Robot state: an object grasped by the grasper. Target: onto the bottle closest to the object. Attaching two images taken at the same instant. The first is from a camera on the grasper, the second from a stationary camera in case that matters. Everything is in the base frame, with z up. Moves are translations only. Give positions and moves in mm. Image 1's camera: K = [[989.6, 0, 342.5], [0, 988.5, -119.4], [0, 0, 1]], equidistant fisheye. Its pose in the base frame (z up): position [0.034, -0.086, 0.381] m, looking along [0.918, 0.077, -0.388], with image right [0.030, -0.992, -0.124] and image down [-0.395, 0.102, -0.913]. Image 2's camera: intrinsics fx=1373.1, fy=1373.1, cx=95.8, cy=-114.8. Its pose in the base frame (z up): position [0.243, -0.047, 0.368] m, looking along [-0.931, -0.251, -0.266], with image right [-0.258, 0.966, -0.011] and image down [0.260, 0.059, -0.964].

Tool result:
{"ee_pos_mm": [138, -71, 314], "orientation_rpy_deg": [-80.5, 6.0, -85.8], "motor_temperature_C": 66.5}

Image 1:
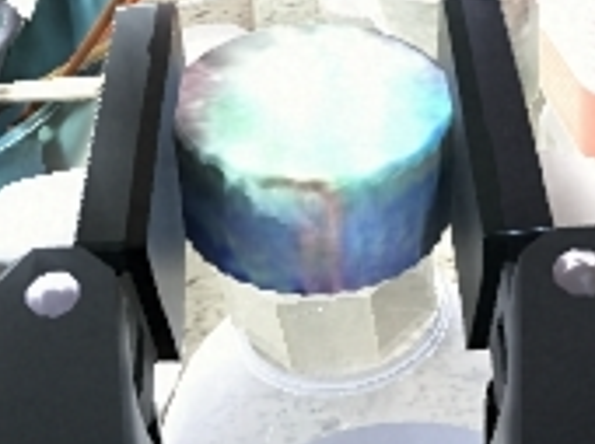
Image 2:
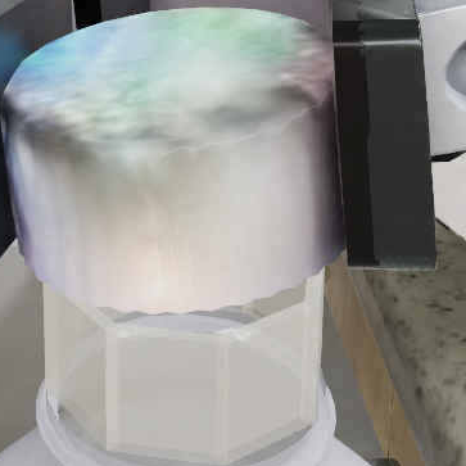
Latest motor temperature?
66.5 C

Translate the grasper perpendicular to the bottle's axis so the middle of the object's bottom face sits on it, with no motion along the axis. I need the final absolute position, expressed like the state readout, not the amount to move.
[138, -71, 314]
